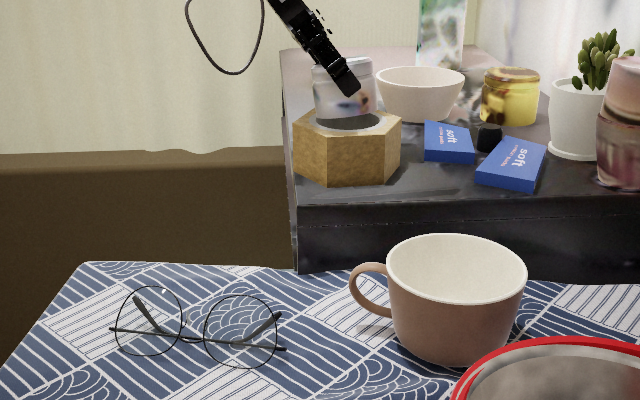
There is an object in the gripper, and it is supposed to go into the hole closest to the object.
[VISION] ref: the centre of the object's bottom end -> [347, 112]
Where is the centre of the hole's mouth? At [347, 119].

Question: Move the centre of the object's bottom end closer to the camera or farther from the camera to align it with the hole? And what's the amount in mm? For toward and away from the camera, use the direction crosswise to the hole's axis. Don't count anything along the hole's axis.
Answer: Hard to tell from this view: somewhere between 5.0 mm closer and 9.0 mm farther. I'd look again from closer, or from another side.

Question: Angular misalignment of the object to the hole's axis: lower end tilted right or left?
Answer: Right

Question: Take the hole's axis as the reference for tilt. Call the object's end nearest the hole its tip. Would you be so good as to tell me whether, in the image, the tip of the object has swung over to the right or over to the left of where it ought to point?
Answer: It has swung 7.7° over to the right.

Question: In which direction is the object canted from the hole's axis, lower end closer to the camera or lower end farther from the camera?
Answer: Closer

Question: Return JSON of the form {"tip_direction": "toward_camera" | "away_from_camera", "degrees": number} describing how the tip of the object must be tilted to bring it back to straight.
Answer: {"tip_direction": "away_from_camera", "degrees": 9.5}

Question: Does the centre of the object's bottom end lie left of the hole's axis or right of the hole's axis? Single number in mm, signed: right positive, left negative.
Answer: -0.4
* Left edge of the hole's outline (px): [315, 119]
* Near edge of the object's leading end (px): [346, 117]
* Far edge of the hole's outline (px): [347, 110]
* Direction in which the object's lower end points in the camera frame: [0.13, 0.96, 0.25]
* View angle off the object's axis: 82.6 degrees
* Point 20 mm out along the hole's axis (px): [347, 99]
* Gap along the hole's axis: 6.7 mm
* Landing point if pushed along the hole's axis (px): [347, 119]
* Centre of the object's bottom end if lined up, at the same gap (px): [347, 113]
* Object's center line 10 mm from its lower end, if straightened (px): [347, 102]
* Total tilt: 12.2 degrees
